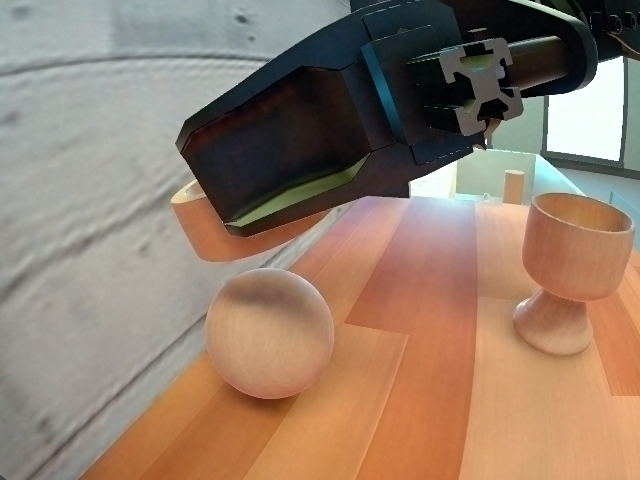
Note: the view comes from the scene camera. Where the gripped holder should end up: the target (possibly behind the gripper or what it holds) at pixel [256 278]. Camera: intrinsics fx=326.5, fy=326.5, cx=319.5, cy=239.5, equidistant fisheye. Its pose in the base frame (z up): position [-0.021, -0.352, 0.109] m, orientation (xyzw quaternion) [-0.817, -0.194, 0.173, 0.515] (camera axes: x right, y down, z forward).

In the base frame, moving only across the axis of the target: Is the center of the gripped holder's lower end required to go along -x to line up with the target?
Yes
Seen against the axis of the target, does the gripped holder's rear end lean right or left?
Left
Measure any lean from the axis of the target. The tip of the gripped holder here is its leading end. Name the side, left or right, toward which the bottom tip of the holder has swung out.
right
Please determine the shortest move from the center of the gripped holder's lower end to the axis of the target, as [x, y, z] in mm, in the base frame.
[-1.9, -5.2, 0.0]
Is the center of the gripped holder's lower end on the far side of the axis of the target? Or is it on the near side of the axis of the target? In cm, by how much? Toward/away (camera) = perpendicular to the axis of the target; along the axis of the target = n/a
Far side, 0.25 cm
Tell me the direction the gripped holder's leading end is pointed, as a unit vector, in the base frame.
[0.18, 0.15, -0.97]
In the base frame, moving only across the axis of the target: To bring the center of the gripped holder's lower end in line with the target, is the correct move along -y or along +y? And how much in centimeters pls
-y, 0.52 cm
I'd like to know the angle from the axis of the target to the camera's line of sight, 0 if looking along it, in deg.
61 deg
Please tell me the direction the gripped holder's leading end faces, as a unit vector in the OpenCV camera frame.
[0.31, 0.85, 0.43]
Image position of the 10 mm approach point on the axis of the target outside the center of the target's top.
[250, 246]
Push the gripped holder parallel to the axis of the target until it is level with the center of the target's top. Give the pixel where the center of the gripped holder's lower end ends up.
[272, 271]
